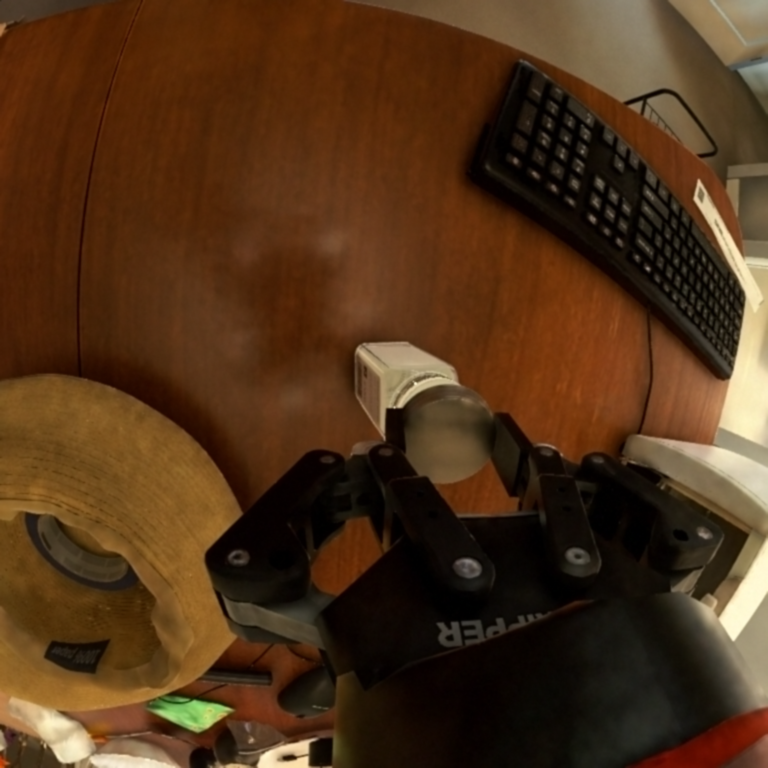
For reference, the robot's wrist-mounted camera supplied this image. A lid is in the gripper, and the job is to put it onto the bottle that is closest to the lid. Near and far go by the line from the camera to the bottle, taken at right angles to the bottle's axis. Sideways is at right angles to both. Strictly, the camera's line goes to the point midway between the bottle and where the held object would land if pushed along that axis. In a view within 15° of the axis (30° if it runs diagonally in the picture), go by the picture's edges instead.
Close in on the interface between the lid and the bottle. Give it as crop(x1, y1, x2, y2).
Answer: crop(370, 320, 540, 490)
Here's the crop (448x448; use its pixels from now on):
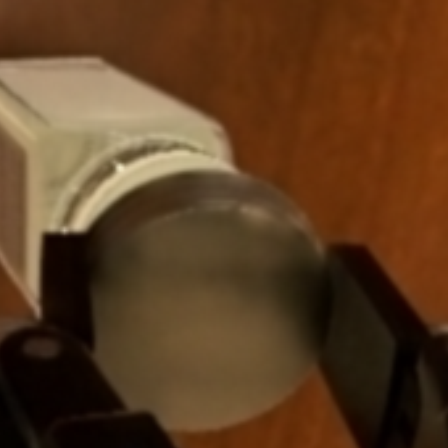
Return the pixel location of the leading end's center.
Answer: [195, 290]
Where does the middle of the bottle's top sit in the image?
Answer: [179, 263]
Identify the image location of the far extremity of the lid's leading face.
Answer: [274, 367]
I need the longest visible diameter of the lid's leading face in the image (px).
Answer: 262 px
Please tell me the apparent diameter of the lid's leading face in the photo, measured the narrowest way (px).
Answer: 227 px
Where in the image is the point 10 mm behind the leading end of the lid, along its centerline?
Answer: [204, 318]
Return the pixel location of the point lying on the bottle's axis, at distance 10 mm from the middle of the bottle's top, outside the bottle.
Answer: [200, 283]
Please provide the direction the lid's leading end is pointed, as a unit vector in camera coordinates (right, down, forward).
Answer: [-0.01, -0.36, 0.93]
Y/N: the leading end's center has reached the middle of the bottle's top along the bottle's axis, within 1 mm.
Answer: no
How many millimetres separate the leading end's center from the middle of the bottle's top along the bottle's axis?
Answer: 11.7 mm
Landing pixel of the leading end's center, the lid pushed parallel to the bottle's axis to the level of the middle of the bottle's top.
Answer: [170, 266]
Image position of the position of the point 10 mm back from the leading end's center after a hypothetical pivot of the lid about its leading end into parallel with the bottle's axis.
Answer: [219, 312]
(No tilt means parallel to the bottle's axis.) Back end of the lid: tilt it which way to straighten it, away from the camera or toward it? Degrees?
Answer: Away from the camera, 6°
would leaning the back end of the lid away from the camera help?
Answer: yes
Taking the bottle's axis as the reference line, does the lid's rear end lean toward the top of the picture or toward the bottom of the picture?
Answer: down
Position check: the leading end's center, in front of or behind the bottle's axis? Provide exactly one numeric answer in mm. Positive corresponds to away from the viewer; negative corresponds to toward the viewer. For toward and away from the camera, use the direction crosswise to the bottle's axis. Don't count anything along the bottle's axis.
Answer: -0.9
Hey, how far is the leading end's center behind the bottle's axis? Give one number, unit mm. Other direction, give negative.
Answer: -0.9
